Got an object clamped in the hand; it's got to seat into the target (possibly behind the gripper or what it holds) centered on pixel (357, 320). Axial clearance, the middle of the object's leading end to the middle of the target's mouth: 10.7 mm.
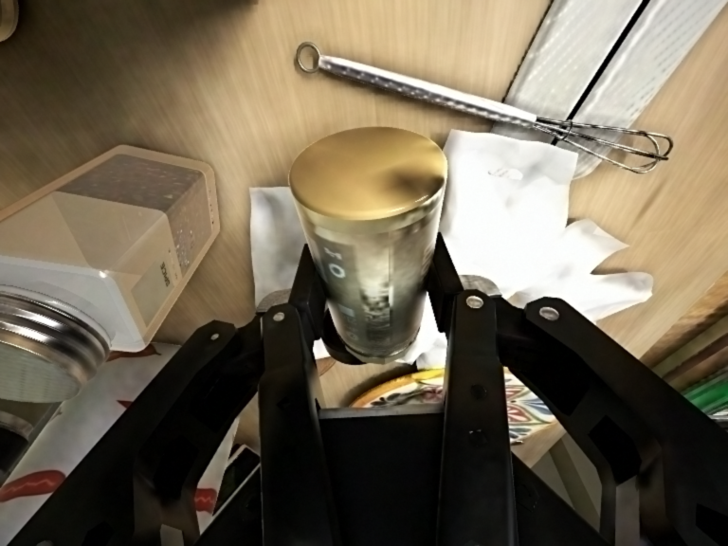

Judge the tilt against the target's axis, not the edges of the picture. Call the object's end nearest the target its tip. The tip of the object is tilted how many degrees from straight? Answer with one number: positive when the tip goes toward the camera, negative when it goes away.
-13°
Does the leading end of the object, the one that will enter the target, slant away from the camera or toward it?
away
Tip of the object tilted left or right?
Left
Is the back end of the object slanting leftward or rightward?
It slants rightward.
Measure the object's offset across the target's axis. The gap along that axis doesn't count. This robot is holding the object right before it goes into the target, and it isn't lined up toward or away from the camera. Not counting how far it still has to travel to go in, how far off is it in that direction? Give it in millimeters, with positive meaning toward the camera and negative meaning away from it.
+18.5 mm
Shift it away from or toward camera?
Away
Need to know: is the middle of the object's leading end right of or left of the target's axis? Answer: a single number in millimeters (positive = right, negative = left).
12.0
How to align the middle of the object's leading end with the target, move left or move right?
left
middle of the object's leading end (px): (378, 326)
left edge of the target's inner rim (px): (322, 328)
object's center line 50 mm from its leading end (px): (374, 273)
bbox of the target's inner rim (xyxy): [322, 296, 392, 349]
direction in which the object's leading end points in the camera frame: [0.08, 0.62, 0.78]
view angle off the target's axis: 43 deg
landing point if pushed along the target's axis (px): (380, 338)
